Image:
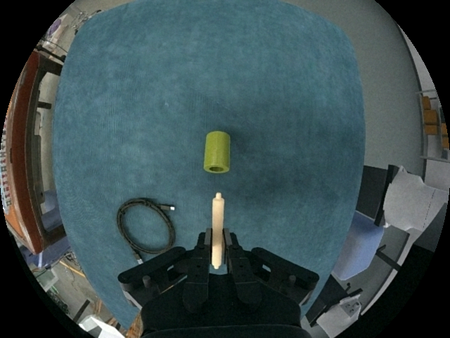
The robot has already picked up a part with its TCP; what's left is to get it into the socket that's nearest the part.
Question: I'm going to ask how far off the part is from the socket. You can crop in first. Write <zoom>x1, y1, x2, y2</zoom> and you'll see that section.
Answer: <zoom>170, 150, 270, 250</zoom>
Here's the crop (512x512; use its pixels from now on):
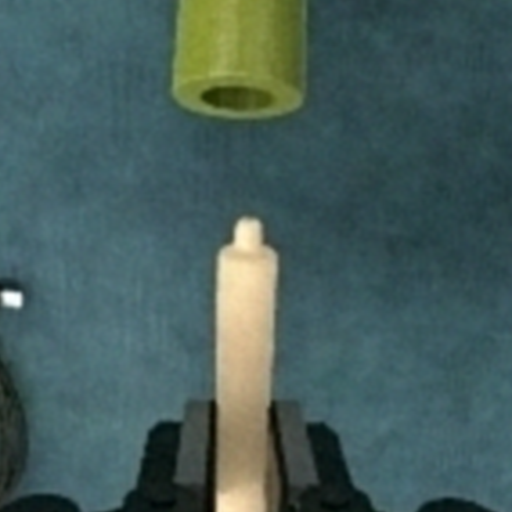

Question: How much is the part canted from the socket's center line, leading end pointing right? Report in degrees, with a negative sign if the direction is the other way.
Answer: 0

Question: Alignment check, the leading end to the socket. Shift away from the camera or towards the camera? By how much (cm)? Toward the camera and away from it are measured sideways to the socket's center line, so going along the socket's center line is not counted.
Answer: Hard to tell from this view: probably between 0.30 cm away and 1.30 cm away. A closer look or another angle would help.

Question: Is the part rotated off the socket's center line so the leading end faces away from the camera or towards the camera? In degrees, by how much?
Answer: 29° towards

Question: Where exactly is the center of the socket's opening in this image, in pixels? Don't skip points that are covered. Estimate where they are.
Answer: (238, 98)

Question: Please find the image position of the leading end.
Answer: (248, 220)

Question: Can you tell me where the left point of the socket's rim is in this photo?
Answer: (199, 97)

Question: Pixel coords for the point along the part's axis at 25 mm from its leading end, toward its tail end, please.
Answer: (244, 340)

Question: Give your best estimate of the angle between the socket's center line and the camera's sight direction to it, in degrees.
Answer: 71

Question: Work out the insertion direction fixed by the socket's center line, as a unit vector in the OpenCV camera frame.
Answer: [0.03, -0.95, 0.32]

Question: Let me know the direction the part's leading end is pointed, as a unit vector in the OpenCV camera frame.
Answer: [0.05, -0.98, -0.17]

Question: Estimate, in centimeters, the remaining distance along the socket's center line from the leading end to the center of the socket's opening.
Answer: 2.56 cm

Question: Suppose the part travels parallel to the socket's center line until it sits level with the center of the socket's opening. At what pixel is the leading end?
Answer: (254, 90)

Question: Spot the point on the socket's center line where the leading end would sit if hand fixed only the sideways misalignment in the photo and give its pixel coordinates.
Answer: (232, 225)
